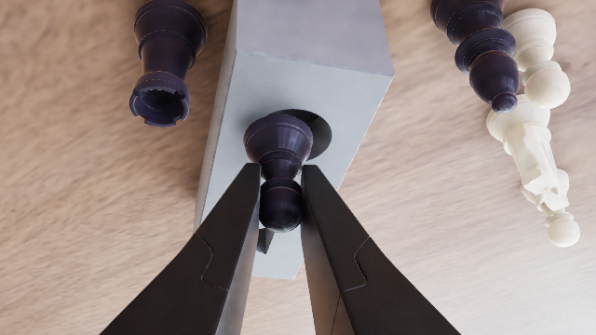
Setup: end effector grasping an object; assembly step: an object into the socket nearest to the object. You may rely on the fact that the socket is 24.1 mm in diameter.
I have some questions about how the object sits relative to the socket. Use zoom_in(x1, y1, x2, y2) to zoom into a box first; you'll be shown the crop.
zoom_in(180, 40, 420, 280)
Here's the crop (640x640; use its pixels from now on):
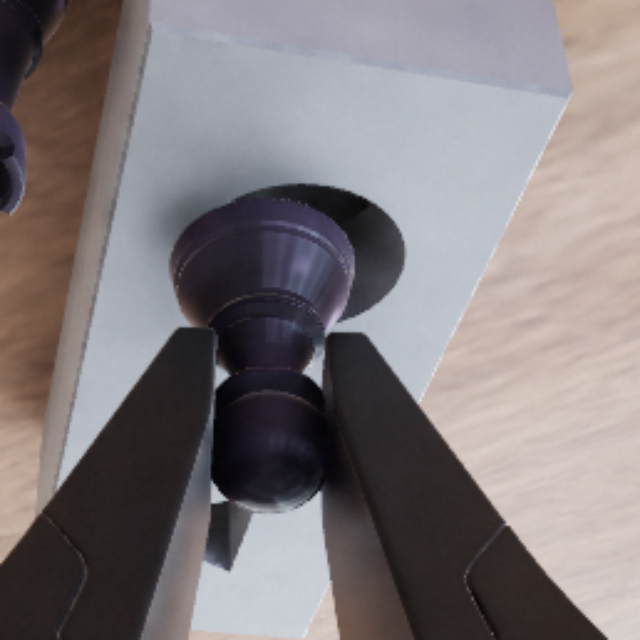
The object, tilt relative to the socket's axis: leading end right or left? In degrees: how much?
0.4 deg left
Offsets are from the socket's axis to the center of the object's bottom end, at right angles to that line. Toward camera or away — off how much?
3.4 mm toward the camera.
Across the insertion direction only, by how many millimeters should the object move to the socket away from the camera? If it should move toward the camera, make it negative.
+3.4 mm
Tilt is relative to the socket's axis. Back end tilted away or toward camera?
toward
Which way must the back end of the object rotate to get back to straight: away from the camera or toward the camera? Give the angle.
Away from the camera, 3.8°
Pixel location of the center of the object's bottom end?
[262, 266]
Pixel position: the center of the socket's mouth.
[297, 260]
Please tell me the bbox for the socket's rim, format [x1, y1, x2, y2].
[189, 184, 405, 329]
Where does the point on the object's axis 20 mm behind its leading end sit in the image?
[267, 407]
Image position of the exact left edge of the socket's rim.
[189, 264]
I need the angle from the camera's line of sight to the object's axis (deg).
44.5
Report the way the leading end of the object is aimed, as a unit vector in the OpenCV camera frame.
[-0.05, -0.73, 0.68]
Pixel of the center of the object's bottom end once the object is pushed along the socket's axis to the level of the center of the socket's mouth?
[261, 241]
